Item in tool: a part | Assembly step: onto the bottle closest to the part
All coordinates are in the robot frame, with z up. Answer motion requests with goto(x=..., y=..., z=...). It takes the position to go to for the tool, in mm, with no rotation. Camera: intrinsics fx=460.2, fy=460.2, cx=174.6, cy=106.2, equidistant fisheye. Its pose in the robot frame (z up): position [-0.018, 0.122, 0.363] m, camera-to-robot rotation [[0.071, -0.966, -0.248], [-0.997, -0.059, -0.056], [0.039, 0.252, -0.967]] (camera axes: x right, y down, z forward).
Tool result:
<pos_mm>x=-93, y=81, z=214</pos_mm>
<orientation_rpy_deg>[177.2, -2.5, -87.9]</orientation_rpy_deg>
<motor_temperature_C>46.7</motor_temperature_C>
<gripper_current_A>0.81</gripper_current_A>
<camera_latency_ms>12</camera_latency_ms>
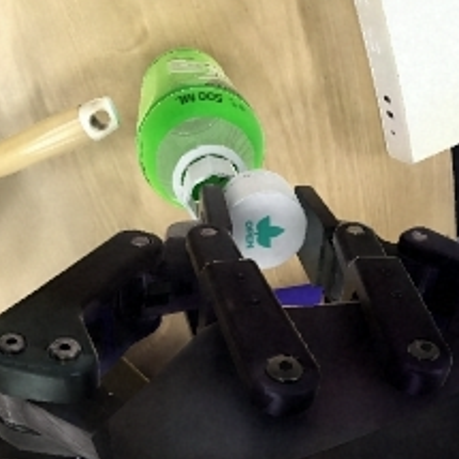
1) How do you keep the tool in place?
goto(x=-93, y=81, z=214)
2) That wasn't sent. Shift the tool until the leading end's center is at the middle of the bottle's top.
goto(x=-95, y=95, z=205)
